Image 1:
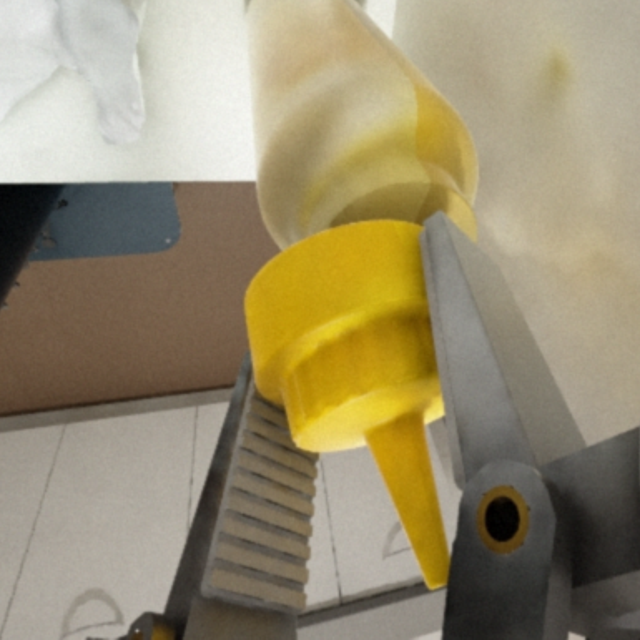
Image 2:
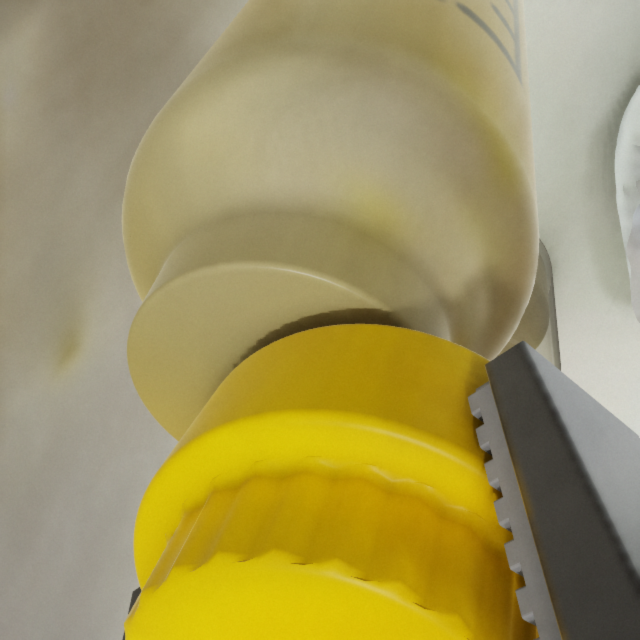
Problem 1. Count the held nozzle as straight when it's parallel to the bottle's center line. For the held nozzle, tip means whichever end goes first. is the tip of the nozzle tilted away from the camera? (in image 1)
no
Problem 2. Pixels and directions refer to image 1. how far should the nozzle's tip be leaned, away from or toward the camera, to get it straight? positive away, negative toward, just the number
+15°
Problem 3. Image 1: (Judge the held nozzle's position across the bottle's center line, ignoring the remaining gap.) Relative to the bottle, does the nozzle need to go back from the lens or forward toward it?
Back from the lens, 7.3 mm.
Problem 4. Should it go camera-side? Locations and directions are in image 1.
No.
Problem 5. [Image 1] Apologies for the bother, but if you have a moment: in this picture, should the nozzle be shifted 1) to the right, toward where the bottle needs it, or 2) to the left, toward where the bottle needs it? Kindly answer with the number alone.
1
